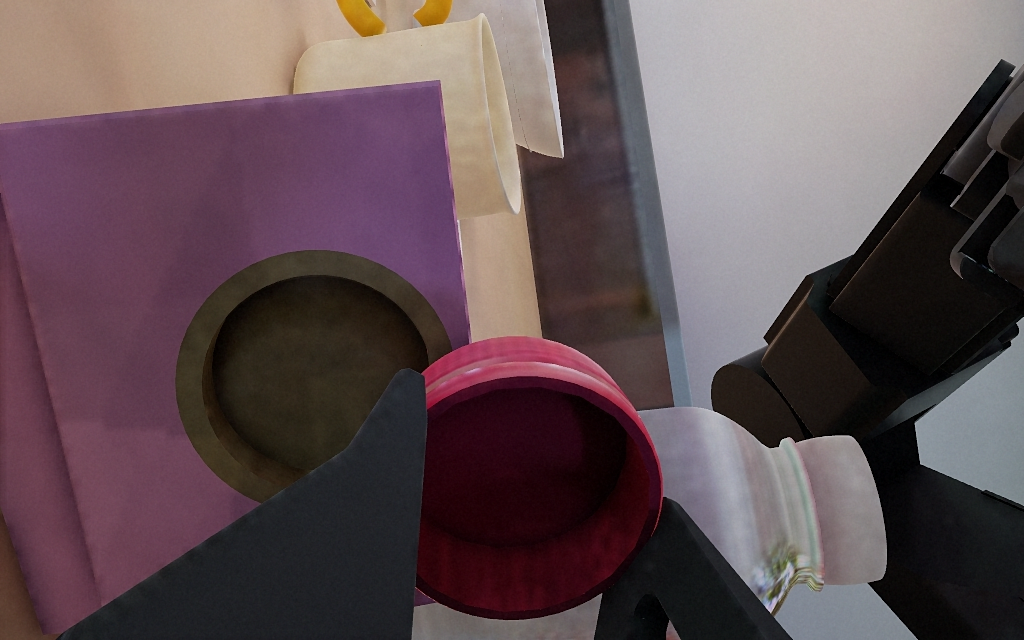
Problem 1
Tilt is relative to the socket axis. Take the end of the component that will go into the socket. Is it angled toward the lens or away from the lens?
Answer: Toward the lens

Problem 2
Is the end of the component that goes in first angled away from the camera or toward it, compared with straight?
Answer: toward

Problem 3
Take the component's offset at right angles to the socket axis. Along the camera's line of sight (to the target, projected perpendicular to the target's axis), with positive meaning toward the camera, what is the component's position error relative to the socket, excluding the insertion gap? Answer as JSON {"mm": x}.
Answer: {"mm": -7.2}

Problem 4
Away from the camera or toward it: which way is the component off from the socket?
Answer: away

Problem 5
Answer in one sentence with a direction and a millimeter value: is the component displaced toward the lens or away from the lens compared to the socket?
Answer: It is displaced 7.2 mm away from the lens.

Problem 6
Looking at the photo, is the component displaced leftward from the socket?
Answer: No

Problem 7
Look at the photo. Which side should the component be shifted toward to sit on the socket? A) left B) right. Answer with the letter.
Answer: A

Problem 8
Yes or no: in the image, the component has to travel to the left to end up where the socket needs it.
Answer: Yes

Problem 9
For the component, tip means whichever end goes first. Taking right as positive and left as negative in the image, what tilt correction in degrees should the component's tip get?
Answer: -6°

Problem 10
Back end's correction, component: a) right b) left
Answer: a

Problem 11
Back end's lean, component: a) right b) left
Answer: b
